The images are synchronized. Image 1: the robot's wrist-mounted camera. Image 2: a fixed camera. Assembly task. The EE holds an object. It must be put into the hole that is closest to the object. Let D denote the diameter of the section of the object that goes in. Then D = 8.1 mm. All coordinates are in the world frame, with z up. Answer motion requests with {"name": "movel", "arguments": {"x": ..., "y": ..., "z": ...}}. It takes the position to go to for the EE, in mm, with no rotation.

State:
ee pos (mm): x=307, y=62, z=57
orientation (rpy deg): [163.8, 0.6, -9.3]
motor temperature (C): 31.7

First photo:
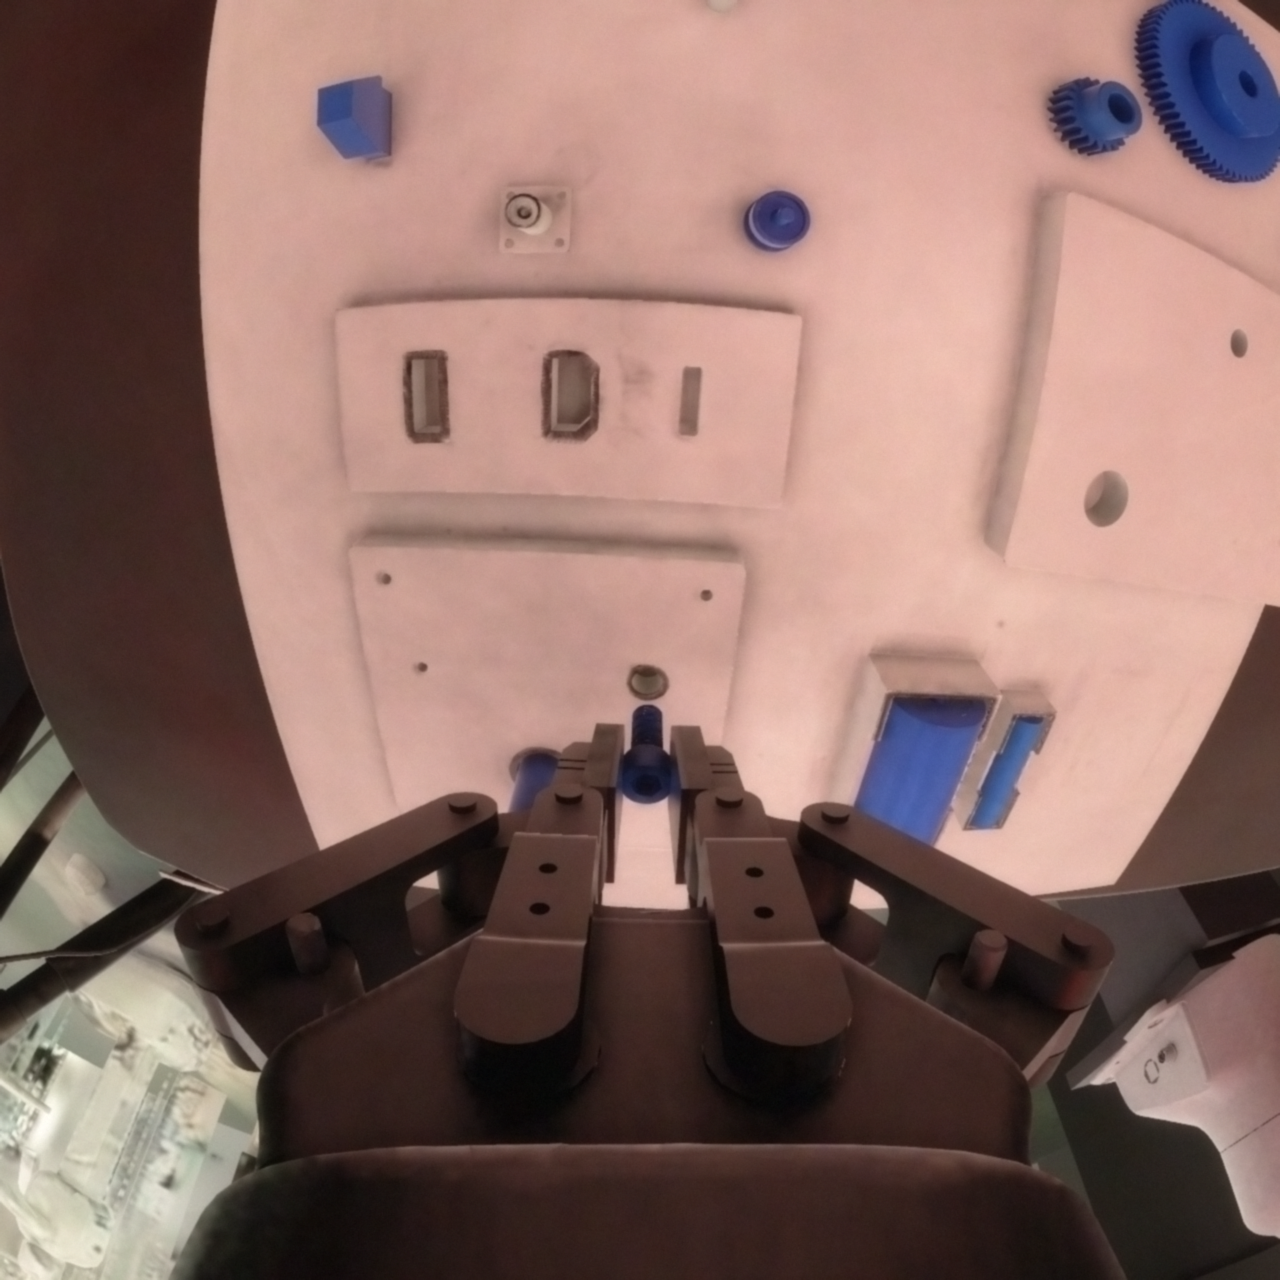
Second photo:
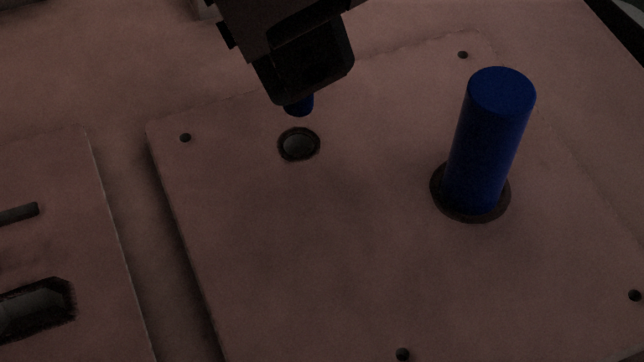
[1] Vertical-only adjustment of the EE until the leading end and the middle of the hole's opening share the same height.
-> {"name": "movel", "arguments": {"x": 307, "y": 62, "z": 41}}

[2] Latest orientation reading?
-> [163.8, 0.6, -9.3]
